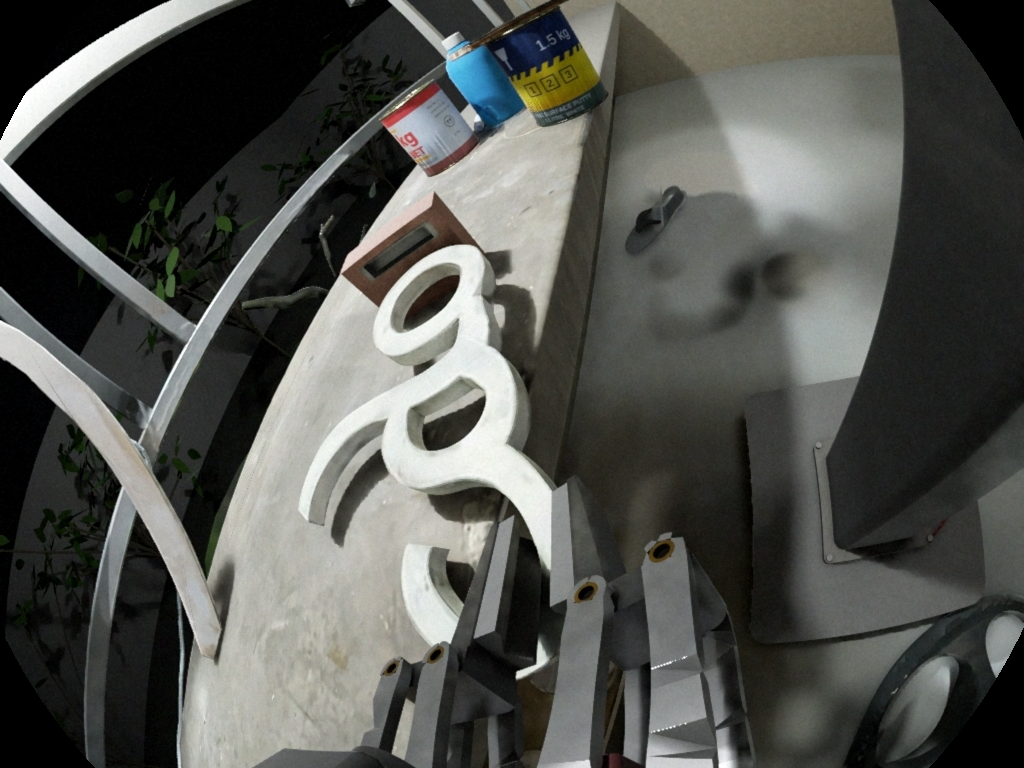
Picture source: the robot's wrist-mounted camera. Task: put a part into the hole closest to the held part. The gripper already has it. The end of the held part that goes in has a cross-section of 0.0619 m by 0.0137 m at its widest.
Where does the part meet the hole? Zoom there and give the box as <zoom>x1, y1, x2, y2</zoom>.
<zoom>180, 170, 550, 540</zoom>
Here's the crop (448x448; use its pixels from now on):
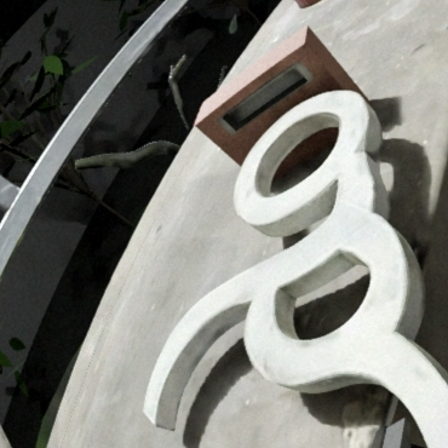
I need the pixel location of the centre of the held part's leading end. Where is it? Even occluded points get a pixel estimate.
(290, 121)
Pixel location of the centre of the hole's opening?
(263, 99)
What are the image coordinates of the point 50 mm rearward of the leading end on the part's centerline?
(299, 168)
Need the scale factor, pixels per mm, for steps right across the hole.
1.5
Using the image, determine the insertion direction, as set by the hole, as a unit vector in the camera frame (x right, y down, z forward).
[-0.11, -0.77, 0.63]
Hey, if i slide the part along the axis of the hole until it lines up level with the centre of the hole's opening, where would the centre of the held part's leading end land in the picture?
(291, 113)
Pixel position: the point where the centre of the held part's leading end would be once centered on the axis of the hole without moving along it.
(261, 106)
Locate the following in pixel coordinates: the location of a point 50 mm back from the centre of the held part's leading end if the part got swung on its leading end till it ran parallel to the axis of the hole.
(284, 170)
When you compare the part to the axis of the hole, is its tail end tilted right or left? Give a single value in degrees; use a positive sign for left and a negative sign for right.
-10
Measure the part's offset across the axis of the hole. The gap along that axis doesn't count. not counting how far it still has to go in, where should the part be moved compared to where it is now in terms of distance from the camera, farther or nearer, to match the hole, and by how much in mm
nearer, 7.5 mm
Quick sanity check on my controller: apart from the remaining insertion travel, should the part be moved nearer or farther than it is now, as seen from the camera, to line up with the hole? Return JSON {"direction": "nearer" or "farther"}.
{"direction": "nearer"}
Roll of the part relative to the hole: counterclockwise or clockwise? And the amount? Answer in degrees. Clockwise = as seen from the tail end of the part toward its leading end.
counterclockwise, 1°
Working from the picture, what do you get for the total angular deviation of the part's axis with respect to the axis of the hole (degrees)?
10°
